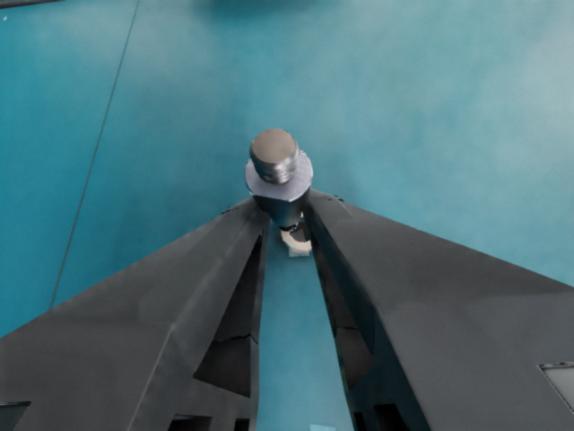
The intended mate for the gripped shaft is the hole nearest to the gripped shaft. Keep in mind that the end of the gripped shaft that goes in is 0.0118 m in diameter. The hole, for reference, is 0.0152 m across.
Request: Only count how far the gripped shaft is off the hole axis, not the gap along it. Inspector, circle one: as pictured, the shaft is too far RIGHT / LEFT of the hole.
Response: Left

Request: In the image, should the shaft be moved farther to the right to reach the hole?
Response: Yes

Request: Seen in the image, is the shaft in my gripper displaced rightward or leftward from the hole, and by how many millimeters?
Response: Leftward, 8 mm

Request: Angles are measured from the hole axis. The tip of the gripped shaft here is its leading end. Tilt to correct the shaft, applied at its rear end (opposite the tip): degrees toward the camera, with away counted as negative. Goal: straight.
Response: -2.3°

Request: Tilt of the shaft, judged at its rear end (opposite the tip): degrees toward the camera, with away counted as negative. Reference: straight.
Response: 2.3°

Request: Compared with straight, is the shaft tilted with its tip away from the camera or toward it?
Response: It's tilted with its tip away from the camera.

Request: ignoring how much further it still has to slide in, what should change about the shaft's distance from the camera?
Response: make it closer

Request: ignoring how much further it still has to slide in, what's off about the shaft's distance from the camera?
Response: it's too far

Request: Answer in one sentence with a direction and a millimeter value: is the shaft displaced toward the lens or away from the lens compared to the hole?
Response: It is displaced 2 mm away from the lens.
